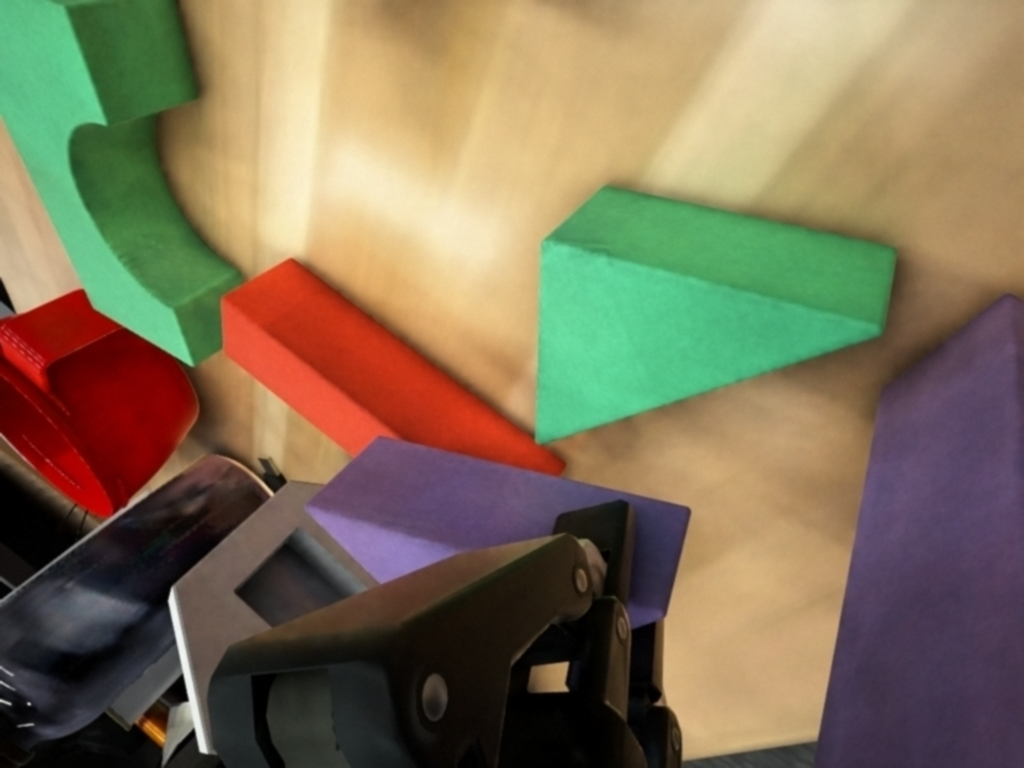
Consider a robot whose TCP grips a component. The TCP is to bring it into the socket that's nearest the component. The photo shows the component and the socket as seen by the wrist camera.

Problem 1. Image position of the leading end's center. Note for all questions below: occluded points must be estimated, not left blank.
(424,551)
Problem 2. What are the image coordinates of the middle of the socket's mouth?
(328,613)
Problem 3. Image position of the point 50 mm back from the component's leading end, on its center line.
(520,489)
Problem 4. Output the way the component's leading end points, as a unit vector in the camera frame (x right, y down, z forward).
[-0.61, 0.51, 0.61]
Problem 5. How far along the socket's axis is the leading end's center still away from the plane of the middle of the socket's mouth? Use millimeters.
108.4 mm
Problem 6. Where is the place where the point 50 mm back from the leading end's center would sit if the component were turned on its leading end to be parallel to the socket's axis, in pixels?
(495,506)
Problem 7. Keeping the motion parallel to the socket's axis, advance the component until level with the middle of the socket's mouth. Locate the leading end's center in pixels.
(337,606)
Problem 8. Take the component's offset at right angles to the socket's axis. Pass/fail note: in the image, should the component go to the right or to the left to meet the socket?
To the left
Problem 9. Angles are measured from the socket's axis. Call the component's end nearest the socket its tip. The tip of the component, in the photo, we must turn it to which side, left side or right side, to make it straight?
right
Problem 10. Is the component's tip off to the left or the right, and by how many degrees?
The left, 9°
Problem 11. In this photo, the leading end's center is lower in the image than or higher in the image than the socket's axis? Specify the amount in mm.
higher, 3.0 mm
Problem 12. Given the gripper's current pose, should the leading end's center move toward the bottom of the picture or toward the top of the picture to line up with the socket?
down
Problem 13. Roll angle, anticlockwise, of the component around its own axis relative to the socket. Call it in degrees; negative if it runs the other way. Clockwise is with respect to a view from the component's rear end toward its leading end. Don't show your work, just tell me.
0
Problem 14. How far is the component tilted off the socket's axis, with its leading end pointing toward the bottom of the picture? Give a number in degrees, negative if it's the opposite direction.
7
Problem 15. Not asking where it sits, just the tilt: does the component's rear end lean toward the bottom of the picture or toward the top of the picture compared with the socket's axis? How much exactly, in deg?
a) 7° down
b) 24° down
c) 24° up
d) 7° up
d
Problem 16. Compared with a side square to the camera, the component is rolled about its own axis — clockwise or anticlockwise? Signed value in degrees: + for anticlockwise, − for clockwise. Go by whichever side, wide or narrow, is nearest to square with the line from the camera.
18
